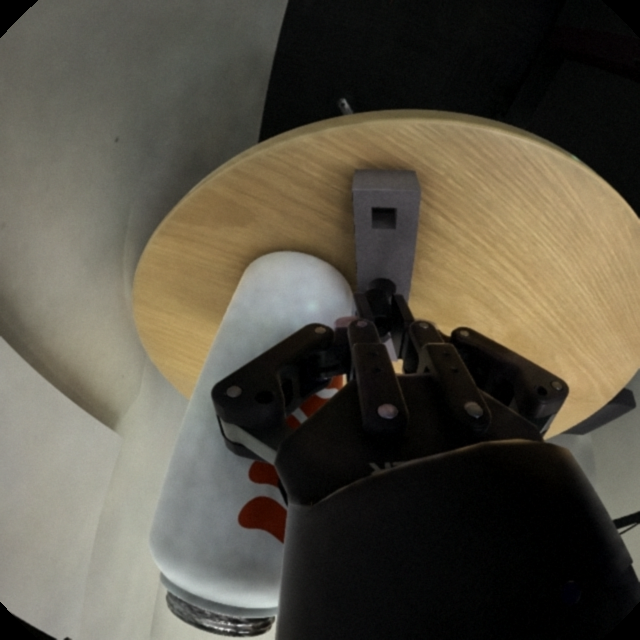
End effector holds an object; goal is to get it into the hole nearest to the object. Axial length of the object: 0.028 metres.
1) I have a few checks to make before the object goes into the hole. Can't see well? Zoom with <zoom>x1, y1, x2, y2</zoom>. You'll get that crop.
<zoom>310, 260, 410, 360</zoom>
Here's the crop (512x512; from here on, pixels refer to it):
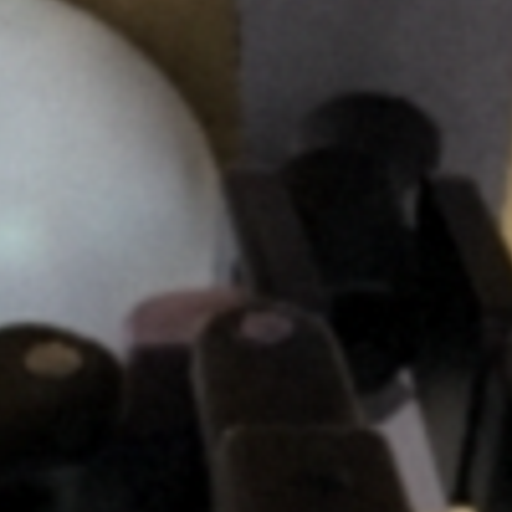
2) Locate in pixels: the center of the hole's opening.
(368, 147)
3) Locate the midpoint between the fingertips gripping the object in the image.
(342, 250)
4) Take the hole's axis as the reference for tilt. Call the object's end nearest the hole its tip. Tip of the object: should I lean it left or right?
Right.
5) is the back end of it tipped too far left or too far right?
right
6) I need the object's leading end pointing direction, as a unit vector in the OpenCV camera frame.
[0.03, -0.77, 0.64]
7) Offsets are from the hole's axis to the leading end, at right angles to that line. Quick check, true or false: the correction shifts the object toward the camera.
True
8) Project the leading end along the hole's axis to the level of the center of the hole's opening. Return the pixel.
(334, 159)
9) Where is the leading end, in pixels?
(333, 189)
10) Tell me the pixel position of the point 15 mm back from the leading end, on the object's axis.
(345, 285)
